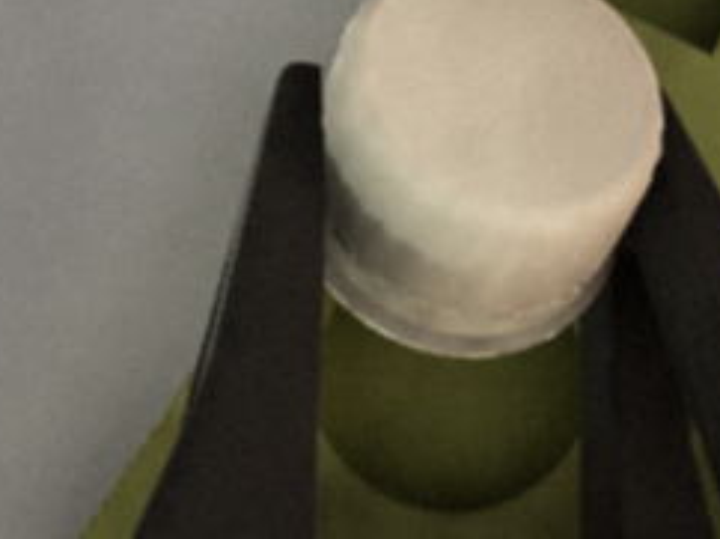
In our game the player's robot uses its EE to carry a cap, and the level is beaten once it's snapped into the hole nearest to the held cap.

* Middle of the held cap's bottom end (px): (455, 196)
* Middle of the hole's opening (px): (454, 347)
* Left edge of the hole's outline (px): (307, 330)
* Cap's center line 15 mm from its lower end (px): (495, 108)
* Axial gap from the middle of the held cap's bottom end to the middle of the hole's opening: 30.6 mm
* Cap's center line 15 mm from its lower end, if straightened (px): (463, 126)
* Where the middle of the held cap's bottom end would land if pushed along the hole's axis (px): (443, 305)
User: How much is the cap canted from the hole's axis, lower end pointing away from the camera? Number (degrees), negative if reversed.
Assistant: -9
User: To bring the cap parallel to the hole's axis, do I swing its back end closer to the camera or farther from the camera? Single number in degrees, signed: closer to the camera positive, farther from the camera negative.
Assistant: 9
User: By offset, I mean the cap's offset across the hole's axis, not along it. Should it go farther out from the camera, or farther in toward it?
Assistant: Farther in toward the camera, 4.6 mm.
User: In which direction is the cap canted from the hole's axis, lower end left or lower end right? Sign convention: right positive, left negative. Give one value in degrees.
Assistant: -10
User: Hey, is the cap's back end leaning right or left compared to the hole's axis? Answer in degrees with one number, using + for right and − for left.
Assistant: 10
